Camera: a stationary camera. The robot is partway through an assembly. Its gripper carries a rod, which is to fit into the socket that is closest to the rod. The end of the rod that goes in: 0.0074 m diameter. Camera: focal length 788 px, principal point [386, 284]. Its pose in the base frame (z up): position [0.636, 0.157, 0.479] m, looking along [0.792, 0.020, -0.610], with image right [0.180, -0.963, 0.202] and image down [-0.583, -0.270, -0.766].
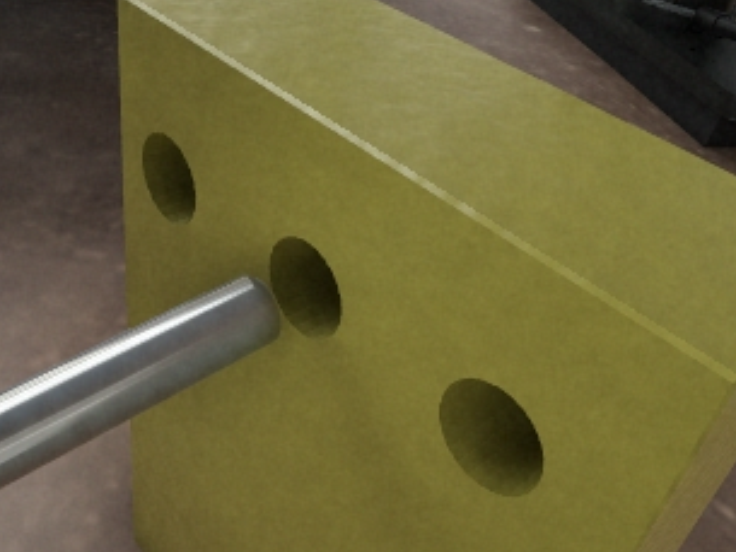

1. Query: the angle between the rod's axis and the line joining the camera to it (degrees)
71.5°
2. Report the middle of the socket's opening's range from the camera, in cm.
8.3 cm
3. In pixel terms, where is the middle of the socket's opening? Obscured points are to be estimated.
[303, 289]
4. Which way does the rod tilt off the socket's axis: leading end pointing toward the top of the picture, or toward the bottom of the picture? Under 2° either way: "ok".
Up
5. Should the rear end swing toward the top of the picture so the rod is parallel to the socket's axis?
Yes
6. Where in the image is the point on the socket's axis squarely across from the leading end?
[267, 304]
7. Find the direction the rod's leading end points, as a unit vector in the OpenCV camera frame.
[0.79, -0.43, 0.45]
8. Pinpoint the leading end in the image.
[268, 303]
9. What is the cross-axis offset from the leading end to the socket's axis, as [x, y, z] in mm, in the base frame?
[0.0, 0.0, -0.2]
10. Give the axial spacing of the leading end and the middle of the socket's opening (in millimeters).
5 mm
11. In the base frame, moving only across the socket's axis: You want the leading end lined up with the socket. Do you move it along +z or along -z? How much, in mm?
0 mm
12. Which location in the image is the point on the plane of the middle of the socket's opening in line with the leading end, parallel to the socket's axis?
[304, 287]
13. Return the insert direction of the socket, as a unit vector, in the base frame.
[0.82, -0.57, 0.00]
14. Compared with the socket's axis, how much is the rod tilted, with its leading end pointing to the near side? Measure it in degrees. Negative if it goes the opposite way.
12.9
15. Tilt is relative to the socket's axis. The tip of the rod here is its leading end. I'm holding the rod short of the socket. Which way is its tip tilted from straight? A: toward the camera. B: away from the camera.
A
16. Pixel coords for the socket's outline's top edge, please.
[281, 238]
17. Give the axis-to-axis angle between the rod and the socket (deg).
13.4°
